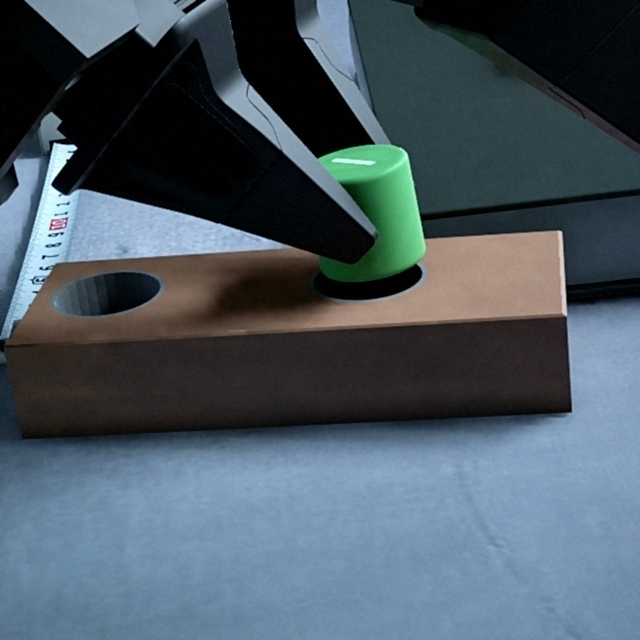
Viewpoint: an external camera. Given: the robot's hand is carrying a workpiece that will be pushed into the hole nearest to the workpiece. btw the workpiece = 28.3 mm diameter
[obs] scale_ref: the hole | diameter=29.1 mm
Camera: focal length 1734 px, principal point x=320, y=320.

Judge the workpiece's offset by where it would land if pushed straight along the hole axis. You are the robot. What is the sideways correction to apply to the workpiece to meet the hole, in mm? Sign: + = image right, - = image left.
-2.0 mm

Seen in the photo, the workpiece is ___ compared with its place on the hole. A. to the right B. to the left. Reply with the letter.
A

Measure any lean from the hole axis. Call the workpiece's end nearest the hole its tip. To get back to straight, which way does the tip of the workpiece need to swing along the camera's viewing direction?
Away from the camera

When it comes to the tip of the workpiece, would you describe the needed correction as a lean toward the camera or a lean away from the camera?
Away

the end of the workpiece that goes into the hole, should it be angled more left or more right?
left

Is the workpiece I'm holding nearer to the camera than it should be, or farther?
It's farther than it should be.

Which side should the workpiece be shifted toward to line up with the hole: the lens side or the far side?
the lens side
